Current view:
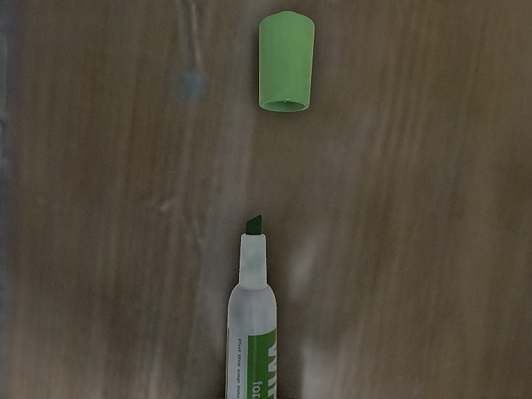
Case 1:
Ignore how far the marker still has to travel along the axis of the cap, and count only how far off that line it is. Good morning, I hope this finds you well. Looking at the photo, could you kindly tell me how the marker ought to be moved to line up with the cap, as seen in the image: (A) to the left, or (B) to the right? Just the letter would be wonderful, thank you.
B

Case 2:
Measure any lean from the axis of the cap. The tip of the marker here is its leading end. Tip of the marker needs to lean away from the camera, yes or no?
No

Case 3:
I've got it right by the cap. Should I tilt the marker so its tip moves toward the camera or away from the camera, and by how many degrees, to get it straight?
Tip toward the camera, 4°

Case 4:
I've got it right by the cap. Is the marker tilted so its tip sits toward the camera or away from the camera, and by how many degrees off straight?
Tip away from the camera, 4°
